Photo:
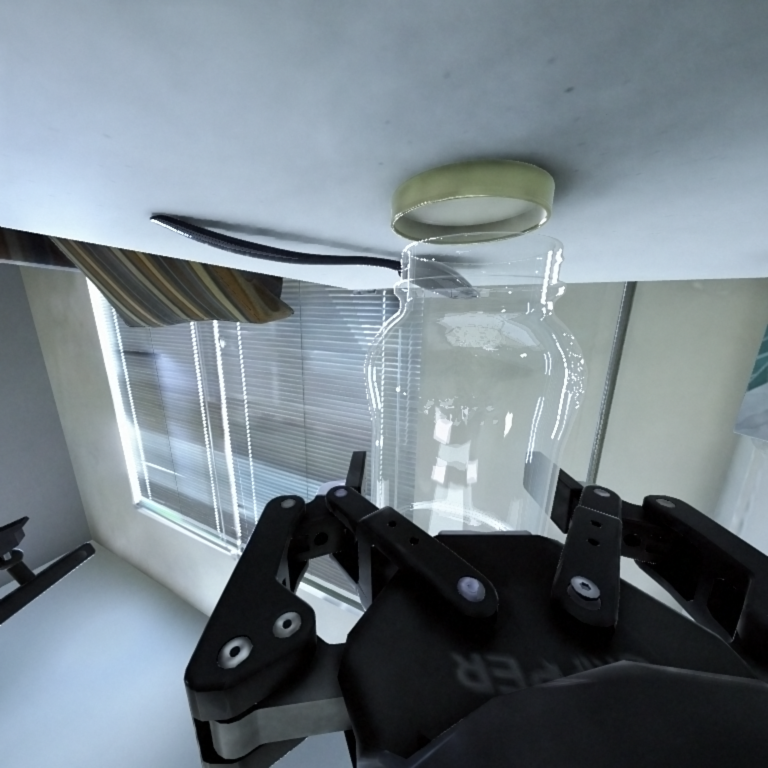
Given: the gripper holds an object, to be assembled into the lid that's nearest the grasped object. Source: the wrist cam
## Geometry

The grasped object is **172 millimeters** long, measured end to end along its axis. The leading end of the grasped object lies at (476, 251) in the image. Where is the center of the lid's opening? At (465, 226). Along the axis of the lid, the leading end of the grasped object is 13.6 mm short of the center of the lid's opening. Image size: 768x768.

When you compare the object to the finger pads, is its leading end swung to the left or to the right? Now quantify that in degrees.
right, 1°
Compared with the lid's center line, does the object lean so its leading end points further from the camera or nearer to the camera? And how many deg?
nearer, 1°
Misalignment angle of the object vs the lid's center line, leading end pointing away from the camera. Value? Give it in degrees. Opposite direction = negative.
-1
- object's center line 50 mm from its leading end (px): (465, 375)
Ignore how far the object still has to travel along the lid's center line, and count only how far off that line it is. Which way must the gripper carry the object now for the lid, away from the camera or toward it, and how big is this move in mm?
Away from the camera, 16.2 mm.
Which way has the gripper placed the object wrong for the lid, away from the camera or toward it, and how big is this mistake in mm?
Toward the camera, 16.2 mm.
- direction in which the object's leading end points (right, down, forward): [0.02, -0.97, -0.25]
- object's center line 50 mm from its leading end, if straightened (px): (466, 375)
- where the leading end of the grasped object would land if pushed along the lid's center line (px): (480, 212)
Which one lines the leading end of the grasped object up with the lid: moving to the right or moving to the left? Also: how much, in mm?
left, 5.5 mm
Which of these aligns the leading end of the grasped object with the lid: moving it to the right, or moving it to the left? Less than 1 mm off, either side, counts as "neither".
left
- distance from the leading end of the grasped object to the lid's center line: 17.1 mm
